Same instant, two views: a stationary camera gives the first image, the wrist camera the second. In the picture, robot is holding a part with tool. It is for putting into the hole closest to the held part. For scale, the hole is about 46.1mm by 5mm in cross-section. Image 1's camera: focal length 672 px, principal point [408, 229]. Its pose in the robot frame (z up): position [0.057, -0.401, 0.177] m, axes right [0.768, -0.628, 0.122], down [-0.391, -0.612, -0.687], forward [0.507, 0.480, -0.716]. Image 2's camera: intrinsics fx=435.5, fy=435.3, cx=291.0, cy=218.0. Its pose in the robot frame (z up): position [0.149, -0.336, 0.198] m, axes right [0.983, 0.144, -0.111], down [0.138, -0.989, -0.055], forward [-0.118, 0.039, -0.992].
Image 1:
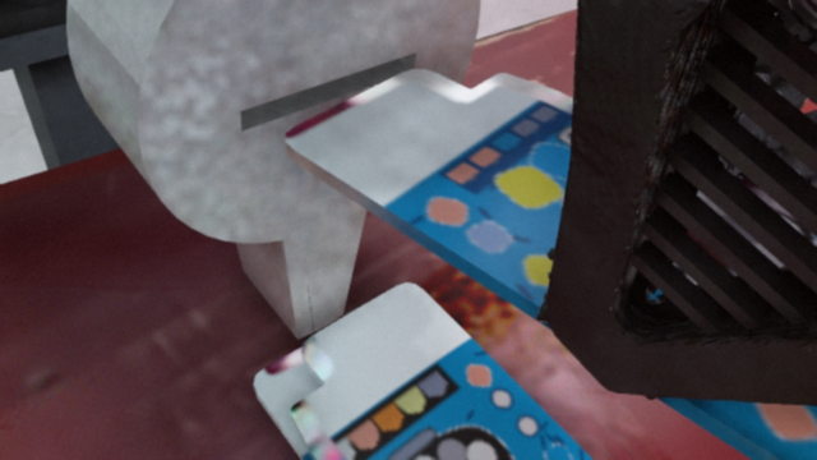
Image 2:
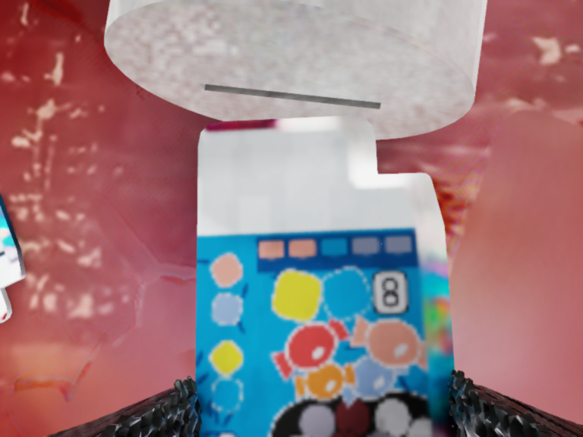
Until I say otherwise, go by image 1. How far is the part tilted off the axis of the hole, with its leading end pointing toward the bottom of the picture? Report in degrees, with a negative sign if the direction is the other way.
10.4
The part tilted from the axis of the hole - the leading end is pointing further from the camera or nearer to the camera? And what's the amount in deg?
Nearer, 3.6°
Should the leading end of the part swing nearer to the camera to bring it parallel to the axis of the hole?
No
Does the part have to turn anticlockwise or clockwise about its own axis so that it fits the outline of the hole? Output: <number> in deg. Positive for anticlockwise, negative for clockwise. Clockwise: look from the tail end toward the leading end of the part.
1.2
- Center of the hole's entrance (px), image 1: [335, 89]
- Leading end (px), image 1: [351, 103]
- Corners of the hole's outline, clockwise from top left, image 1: [240, 111], [416, 52], [414, 70], [241, 131]
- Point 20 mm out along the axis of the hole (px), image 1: [391, 139]
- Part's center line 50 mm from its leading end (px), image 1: [550, 213]
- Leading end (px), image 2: [284, 120]
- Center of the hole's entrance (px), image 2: [289, 96]
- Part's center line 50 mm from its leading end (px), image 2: [289, 322]
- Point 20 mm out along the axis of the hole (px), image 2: [277, 174]
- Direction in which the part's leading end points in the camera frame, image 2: [-0.02, -0.99, 0.13]
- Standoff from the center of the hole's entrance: 6 mm
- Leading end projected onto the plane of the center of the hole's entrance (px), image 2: [288, 95]
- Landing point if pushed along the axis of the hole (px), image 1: [334, 88]
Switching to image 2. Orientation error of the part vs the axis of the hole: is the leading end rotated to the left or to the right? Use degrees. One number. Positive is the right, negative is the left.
-9.4
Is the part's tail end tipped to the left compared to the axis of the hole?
No
